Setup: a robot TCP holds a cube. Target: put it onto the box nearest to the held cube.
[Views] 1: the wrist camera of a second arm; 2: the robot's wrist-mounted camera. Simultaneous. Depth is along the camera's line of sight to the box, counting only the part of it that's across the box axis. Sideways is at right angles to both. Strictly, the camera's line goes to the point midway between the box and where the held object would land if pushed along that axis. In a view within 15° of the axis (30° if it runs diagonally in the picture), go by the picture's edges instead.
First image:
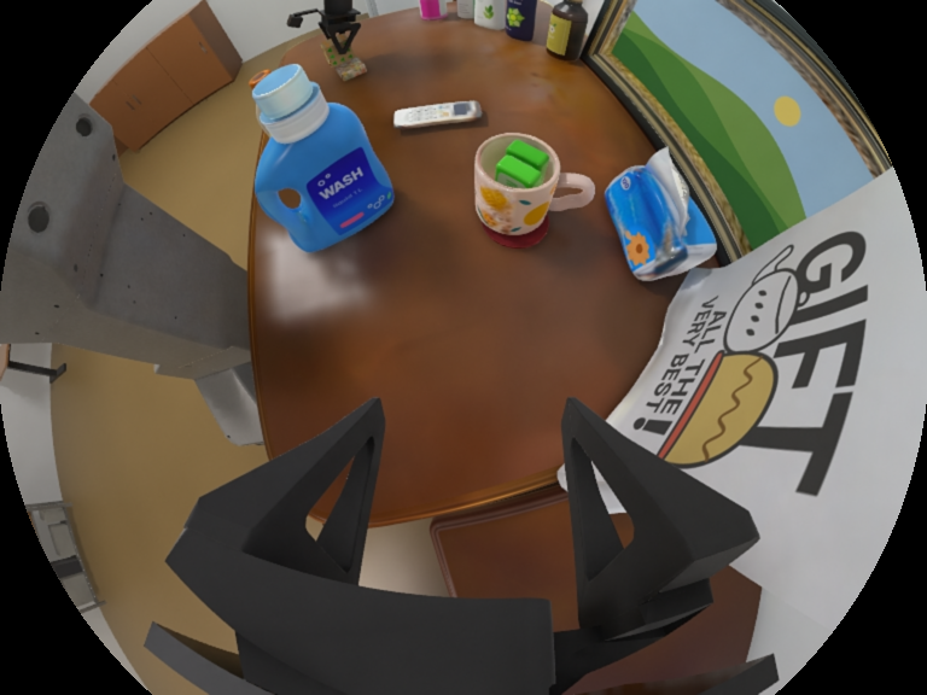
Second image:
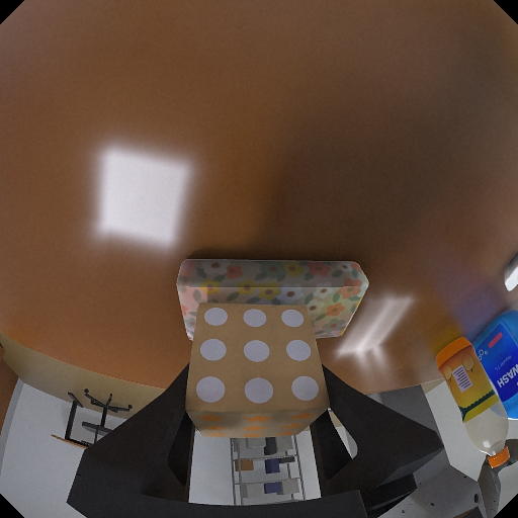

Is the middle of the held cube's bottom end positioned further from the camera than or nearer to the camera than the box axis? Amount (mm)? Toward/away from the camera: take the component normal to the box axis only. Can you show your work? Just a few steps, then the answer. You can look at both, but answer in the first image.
The first image: leading end at [341, 59], box at [346, 61]
The second image: leading end at [250, 334], box at [274, 317]
Let g be the gap along the axis, d the offset away from the first image's camera, and s the offset to the right in the first image
s ≈ -9.5 mm
In the first image it looks 11.1 mm out along the axis: 0.9 g + 0.43 d = 11.1
In the second image it looks -15.5 mm across the axis (right is positive): -0.93 d + 0.36 s = -15.5
Solving: g = 6.1 mm, d = 13.0 mm
Answer: 13.0 mm further
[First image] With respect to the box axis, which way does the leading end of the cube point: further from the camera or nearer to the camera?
Nearer
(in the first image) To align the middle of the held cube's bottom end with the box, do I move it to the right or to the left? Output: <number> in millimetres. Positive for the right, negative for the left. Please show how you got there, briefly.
Leading end at [341, 59], box at [346, 61]
Gap along the axis ≈ 6.2 mm
Pushed straight on, it lands at [341, 61]
Its miss has a component of 4.4 px to the left
Scale that way ≈ 0.46 px/mm
Offset = 4.4 / 0.46 = 9.6 mm
Answer: 9.6
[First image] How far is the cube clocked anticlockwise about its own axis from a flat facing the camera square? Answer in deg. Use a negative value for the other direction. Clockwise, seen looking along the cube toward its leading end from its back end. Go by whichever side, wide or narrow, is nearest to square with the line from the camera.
7
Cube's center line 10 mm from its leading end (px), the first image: [339, 56]
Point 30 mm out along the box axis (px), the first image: [343, 51]
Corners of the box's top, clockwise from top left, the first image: [330, 60], [351, 50], [364, 64], [341, 74]
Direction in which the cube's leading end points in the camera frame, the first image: [0.05, 0.20, 0.98]
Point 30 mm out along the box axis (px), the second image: [282, 363]
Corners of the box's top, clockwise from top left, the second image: [175, 282], [371, 282], [342, 337], [188, 342]
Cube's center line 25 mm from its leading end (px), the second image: [251, 373]
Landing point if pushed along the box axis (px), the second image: [249, 326]
